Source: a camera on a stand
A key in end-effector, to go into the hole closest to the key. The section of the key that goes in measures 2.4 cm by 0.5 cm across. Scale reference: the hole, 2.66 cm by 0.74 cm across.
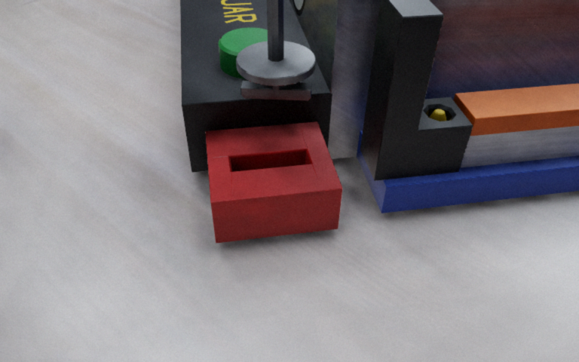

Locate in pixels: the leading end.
(276, 97)
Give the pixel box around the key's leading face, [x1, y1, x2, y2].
[241, 93, 310, 102]
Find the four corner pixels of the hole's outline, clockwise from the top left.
(229, 156), (306, 149), (311, 163), (231, 170)
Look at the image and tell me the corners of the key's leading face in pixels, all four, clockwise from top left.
(243, 93), (310, 95), (310, 102), (241, 100)
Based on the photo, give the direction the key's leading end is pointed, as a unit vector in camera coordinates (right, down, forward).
[-0.01, 0.75, 0.66]
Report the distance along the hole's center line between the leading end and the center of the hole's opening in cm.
1.45 cm
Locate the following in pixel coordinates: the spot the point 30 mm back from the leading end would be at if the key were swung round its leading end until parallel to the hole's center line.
(276, 12)
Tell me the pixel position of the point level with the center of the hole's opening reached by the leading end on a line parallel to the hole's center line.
(276, 131)
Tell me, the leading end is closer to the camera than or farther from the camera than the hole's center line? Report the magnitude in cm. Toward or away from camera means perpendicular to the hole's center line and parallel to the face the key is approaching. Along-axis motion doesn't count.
farther, 1.62 cm
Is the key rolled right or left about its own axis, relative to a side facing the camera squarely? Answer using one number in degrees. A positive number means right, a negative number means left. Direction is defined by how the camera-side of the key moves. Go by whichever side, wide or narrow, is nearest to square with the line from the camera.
-5
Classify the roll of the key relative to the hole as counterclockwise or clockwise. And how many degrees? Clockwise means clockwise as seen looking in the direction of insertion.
clockwise, 13°
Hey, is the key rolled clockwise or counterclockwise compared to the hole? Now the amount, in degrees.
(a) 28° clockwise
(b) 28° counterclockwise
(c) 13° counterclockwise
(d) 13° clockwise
d
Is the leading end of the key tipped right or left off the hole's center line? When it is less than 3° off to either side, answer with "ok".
ok
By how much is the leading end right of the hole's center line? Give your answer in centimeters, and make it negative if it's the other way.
0.24
